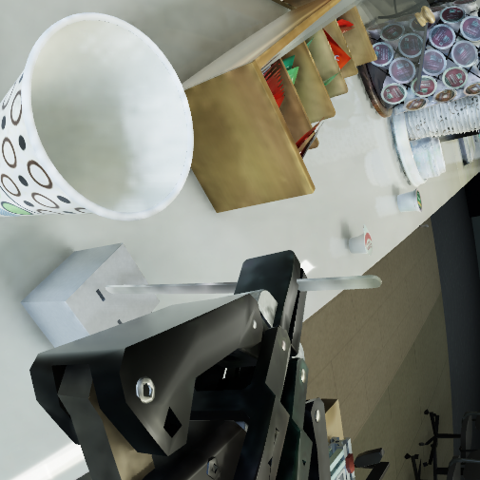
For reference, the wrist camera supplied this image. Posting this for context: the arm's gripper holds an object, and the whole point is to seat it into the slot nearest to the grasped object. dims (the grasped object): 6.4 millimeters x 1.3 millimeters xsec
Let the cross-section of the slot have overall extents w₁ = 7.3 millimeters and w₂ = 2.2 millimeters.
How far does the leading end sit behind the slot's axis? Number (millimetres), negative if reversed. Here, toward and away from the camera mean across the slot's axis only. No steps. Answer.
+0.3
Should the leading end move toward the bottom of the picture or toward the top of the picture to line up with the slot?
Down
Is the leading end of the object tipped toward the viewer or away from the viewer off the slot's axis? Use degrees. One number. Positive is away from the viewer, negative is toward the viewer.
-1
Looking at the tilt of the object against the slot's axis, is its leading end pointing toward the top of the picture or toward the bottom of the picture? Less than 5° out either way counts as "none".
none
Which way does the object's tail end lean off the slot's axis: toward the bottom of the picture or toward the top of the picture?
Down
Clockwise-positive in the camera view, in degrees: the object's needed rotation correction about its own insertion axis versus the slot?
16°
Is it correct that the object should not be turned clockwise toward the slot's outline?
No
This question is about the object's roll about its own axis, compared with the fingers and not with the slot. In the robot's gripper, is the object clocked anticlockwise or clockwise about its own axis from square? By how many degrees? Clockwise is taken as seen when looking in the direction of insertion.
7° anticlockwise
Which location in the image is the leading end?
x=107, y=289
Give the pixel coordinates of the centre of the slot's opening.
x=100, y=295
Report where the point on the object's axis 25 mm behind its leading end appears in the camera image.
x=139, y=289
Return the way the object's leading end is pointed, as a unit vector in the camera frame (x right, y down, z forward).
[-0.81, 0.11, 0.57]
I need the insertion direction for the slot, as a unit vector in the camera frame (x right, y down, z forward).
[-0.80, 0.15, 0.58]
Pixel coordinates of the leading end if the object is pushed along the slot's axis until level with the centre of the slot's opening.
x=100, y=290
